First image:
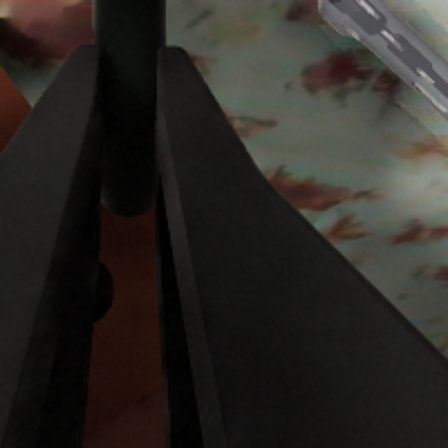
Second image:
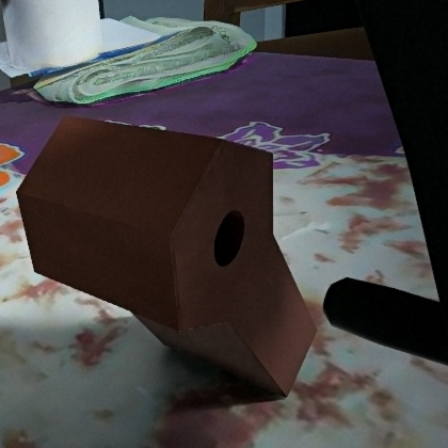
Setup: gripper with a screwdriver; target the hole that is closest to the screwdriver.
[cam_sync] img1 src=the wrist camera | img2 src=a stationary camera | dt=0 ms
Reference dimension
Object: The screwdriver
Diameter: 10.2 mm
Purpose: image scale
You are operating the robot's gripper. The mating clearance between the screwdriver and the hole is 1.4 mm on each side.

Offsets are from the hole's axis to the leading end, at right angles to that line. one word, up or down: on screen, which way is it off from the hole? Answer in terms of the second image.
down

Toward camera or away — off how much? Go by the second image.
6.1 mm toward the camera.
